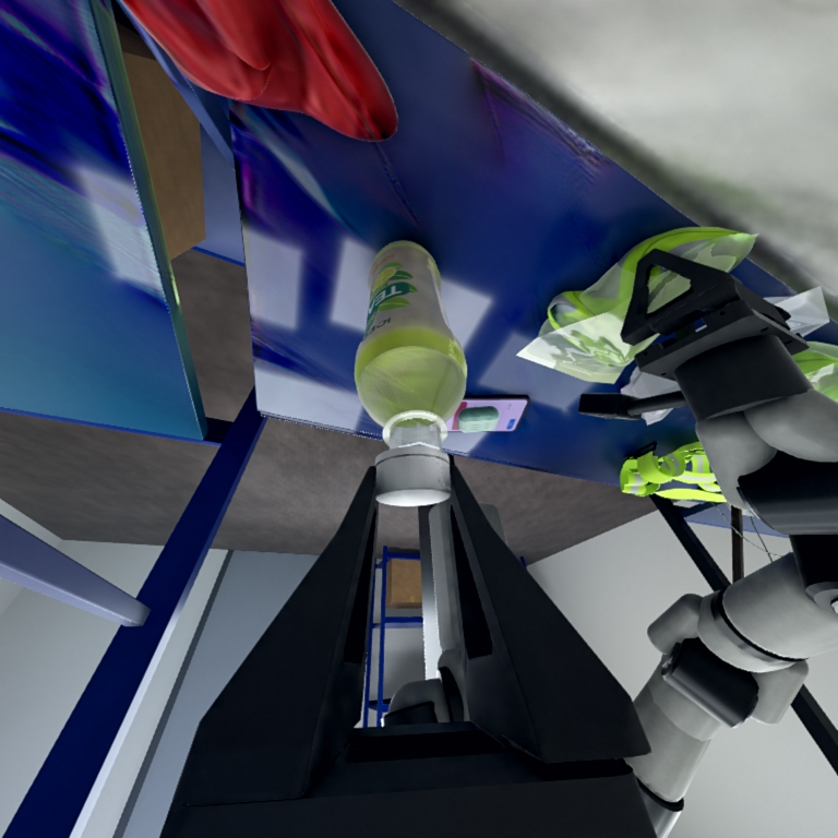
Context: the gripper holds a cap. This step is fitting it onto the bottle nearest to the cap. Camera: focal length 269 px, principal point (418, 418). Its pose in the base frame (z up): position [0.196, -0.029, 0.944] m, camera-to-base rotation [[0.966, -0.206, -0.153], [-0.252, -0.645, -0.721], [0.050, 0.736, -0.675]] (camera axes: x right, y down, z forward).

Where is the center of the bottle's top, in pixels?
(416, 458)
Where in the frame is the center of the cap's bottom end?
(412, 460)
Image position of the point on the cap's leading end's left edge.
(375, 462)
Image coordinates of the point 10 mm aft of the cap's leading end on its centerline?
(413, 483)
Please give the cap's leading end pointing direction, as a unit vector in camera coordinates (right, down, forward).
[-0.04, -0.88, 0.48]
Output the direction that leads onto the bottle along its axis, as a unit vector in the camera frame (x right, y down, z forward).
[-0.05, -0.74, 0.68]
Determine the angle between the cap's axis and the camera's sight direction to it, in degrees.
70
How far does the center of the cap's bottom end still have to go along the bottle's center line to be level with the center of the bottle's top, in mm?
5.6 mm
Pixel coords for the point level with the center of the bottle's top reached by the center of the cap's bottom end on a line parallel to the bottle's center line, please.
(411, 449)
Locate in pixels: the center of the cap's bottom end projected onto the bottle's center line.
(417, 469)
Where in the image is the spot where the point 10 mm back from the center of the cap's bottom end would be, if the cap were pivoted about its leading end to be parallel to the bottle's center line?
(413, 481)
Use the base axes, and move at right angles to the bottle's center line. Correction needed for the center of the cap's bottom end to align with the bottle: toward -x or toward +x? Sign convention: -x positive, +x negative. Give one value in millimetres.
-0.2
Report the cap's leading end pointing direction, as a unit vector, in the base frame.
[0.07, 0.23, -0.97]
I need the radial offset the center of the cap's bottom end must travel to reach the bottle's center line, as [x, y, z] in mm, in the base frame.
[0.2, -7.2, 0.0]
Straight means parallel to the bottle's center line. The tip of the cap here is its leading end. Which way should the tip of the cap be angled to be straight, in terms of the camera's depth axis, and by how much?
Away from the camera, 14°
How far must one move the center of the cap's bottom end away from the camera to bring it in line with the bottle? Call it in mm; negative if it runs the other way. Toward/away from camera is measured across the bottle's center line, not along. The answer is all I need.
6.9
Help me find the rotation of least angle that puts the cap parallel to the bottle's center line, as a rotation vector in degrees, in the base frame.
[-13, 4, 0]
